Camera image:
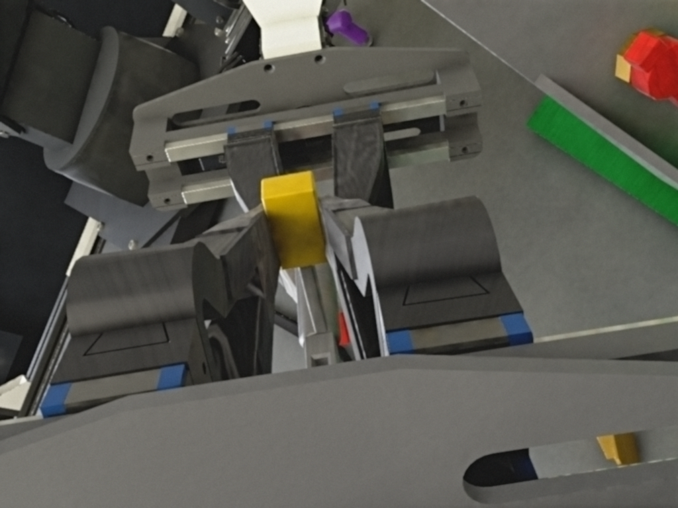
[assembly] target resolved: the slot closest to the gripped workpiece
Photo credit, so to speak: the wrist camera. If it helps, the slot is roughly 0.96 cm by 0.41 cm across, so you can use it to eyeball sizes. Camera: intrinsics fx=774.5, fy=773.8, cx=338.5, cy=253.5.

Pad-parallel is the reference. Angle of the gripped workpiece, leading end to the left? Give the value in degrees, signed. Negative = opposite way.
-1

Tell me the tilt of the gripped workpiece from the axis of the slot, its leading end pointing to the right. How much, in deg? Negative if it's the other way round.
-1

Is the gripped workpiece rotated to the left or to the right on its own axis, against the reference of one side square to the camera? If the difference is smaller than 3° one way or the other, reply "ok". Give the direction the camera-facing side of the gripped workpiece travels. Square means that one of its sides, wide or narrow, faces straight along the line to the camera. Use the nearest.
left

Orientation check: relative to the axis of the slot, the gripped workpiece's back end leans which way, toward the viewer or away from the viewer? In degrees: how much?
away, 3°

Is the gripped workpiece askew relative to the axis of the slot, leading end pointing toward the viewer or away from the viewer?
toward

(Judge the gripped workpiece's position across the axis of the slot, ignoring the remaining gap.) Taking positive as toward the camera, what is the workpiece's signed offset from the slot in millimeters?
+2 mm

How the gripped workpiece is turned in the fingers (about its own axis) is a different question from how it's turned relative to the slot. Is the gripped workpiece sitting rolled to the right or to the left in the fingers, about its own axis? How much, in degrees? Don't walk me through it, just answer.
left, 1°
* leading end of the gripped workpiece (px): (321, 328)
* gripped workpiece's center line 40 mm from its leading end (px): (293, 211)
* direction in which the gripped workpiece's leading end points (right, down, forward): [0.15, 0.75, 0.65]
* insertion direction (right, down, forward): [0.15, 0.71, 0.69]
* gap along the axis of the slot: 19 mm
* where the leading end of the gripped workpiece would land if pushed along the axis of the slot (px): (332, 372)
